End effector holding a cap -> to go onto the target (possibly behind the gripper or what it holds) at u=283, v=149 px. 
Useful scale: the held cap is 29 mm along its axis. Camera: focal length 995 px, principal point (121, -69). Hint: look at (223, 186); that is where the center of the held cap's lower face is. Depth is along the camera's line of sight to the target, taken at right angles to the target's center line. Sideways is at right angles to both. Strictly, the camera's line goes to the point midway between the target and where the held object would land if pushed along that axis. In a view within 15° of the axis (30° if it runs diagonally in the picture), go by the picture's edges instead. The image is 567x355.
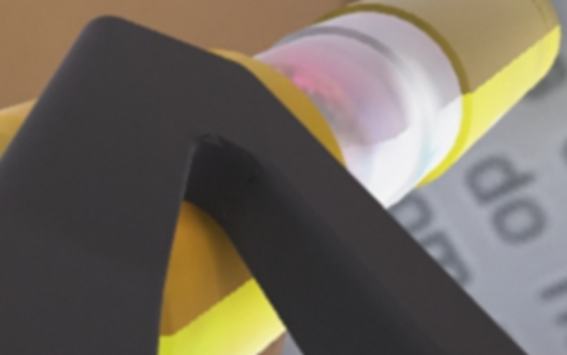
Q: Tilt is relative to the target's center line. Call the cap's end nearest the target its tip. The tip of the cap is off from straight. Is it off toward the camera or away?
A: toward
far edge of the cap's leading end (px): (132, 238)
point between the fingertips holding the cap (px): (103, 173)
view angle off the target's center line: 28°
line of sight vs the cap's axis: 35°
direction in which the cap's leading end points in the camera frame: [0.59, -0.07, 0.80]
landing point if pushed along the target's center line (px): (283, 151)
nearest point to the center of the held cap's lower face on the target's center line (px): (223, 184)
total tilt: 4°
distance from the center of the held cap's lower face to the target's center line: 0 mm
